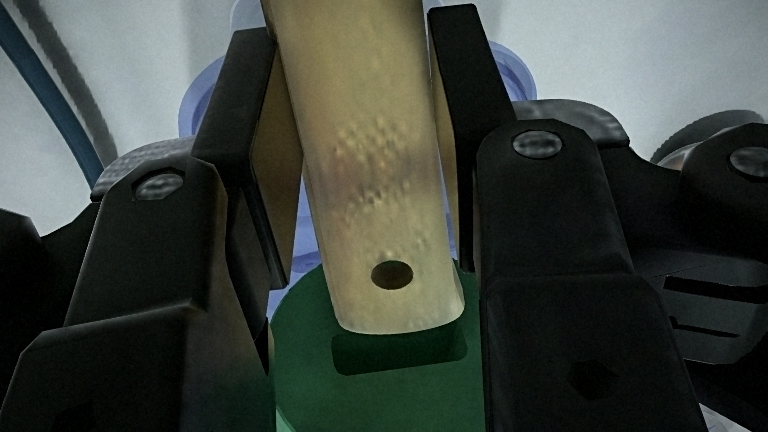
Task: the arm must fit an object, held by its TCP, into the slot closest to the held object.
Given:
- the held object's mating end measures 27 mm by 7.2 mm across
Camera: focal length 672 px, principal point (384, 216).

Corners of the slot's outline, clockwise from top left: (329, 335), (458, 319), (471, 359), (335, 377)
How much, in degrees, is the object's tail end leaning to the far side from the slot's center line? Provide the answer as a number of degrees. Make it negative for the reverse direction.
5
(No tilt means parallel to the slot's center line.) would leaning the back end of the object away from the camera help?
no
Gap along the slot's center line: 8.7 mm
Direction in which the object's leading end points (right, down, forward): [0.13, 0.74, 0.66]
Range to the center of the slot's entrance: 15.4 cm
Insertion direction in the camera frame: [-0.06, 0.67, 0.74]
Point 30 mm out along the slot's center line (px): (412, 264)
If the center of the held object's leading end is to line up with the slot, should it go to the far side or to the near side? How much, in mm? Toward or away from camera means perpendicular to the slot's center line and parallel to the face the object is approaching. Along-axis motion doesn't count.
Near side, 0.6 mm
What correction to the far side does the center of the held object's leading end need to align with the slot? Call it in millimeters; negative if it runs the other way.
-0.6
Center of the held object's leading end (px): (403, 323)
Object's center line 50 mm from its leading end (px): (371, 133)
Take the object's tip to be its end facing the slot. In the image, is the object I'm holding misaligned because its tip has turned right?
Yes
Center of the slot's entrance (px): (399, 347)
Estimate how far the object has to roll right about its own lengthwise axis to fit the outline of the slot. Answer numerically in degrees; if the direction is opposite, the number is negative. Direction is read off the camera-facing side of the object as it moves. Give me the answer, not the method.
8
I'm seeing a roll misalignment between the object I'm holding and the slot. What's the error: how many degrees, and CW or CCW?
8° CW
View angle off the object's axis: 40 degrees
